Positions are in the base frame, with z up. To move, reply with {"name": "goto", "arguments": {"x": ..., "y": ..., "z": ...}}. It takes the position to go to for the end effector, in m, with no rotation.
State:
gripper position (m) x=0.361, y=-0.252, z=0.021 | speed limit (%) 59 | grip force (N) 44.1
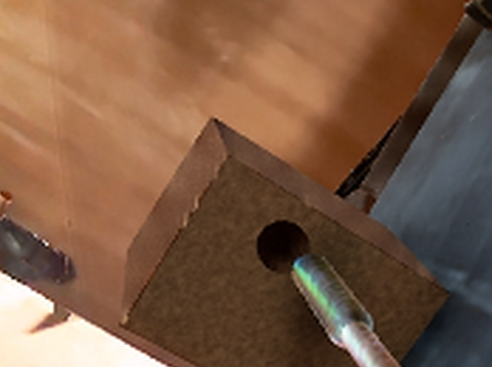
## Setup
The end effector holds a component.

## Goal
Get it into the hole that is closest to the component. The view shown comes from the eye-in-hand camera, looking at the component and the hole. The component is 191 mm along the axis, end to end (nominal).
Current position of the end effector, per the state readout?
x=0.361, y=-0.252, z=0.021
